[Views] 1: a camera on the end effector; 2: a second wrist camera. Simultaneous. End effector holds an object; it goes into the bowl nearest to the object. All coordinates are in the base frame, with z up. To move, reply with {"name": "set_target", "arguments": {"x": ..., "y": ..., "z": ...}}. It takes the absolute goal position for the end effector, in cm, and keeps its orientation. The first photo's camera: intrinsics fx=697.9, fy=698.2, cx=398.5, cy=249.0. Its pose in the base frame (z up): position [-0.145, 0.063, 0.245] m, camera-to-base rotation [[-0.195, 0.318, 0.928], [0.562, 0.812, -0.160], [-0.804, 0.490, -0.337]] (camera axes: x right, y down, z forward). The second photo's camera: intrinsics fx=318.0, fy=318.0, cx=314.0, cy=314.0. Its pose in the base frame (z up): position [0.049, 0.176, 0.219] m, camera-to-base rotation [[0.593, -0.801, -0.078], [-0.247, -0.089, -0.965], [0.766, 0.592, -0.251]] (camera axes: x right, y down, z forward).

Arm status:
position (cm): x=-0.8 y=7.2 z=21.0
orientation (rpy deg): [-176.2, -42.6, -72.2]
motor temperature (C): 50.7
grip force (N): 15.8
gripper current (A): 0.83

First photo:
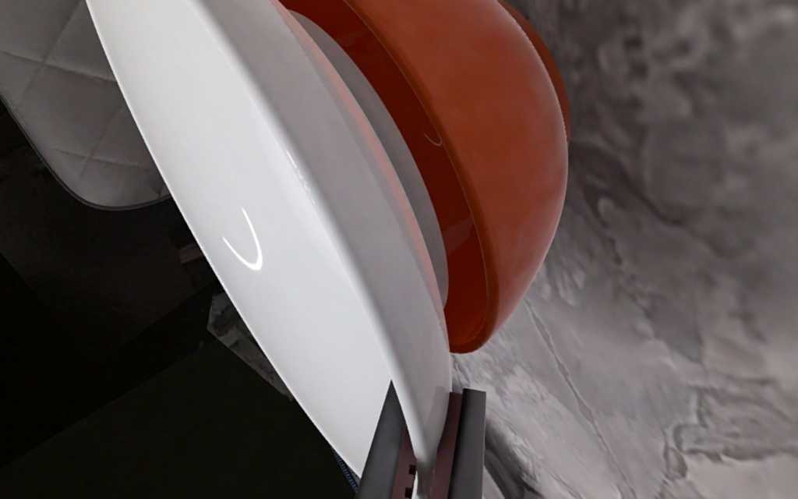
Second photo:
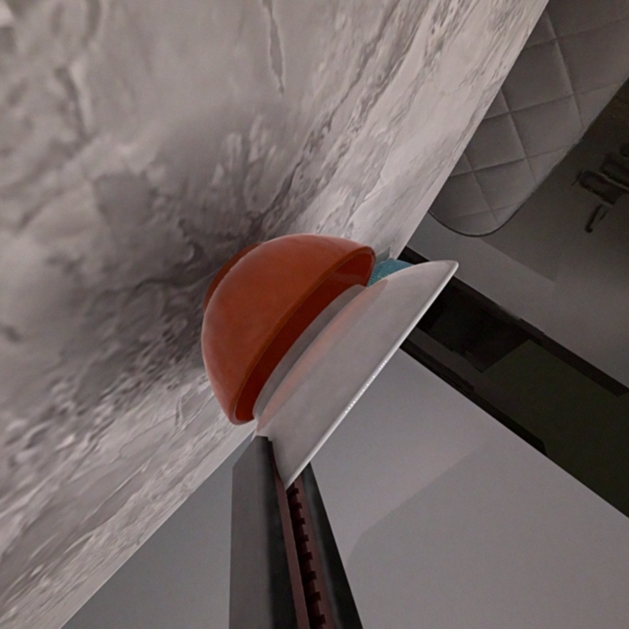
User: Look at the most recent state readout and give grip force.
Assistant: 15.8 N

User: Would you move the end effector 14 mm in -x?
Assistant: {"name": "set_target", "arguments": {"x": -2.2, "y": 7.2, "z": 21.0}}

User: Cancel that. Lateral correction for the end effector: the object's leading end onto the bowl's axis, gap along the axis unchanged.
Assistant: {"name": "set_target", "arguments": {"x": -0.3, "y": 7.0, "z": 21.0}}
